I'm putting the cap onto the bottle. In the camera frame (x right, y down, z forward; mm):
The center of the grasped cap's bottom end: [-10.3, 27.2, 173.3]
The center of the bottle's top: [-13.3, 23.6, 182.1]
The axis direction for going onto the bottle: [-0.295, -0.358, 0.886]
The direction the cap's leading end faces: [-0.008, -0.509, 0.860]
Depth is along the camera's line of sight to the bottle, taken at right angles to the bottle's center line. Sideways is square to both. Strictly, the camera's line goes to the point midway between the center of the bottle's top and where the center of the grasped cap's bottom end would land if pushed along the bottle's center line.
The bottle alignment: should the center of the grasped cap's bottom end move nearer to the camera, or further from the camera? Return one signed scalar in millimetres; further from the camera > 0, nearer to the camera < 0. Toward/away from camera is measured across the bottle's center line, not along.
-0.1
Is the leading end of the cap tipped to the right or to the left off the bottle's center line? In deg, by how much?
right, 19 degrees
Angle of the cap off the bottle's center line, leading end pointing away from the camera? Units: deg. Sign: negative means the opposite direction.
-2
